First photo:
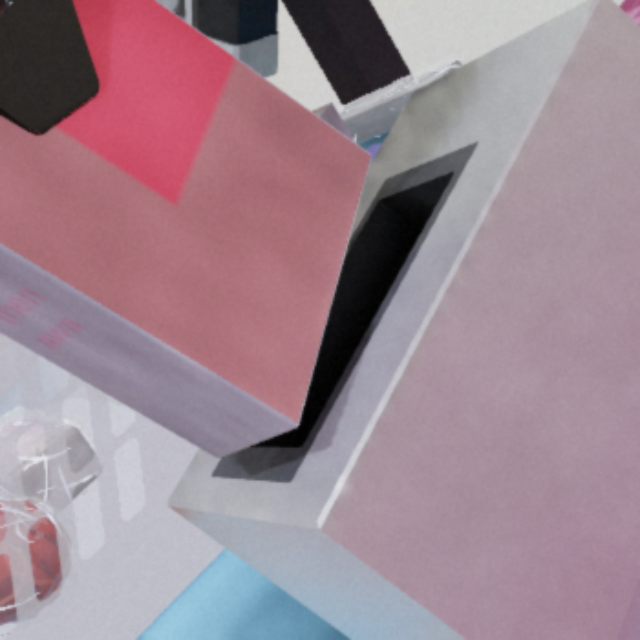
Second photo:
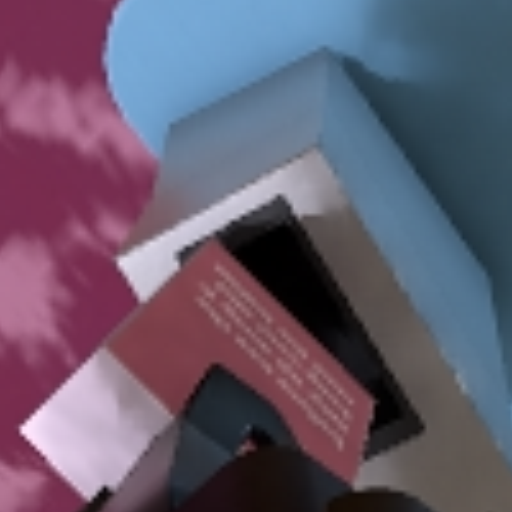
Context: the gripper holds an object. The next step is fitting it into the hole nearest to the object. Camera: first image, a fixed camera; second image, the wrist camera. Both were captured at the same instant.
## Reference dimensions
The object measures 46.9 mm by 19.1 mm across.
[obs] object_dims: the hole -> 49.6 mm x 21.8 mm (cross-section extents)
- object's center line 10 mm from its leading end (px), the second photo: x=252, y=365
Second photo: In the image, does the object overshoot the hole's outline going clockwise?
No.
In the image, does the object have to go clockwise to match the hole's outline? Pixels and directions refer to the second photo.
Yes.
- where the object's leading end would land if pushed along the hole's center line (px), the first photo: x=345, y=337
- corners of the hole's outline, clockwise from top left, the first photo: x=379, y=199, x=455, y=170, x=301, y=447, x=234, y=446
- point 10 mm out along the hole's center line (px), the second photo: x=299, y=362
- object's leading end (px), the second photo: x=261, y=348
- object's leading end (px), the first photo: x=299, y=300
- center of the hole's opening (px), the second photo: x=301, y=343
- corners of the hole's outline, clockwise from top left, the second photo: x=196, y=270, x=286, y=220, x=405, y=415, x=316, y=459
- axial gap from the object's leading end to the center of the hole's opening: 9.0 mm
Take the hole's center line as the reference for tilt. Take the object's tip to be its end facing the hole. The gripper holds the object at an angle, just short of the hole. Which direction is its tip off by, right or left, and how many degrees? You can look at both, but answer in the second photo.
Right, 6.2 degrees
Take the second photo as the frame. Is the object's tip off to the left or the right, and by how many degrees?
The right, 6.2°
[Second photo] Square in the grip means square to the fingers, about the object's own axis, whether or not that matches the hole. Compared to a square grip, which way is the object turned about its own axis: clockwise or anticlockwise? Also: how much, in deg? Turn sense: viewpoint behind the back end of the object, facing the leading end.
0.3 deg anticlockwise
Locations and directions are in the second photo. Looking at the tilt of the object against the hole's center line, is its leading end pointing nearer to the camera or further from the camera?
further
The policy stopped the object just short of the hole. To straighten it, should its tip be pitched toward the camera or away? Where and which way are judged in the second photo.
Its tip should be pitched toward the camera.
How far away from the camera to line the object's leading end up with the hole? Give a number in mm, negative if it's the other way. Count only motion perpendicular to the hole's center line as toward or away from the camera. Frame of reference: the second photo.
1.2
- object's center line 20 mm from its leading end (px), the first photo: x=188, y=228
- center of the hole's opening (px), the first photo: x=345, y=308
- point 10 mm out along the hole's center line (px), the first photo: x=296, y=268
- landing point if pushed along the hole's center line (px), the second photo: x=264, y=331
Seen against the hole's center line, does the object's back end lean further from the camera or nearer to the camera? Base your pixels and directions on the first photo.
nearer
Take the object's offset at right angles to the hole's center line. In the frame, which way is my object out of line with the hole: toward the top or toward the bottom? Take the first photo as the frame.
bottom
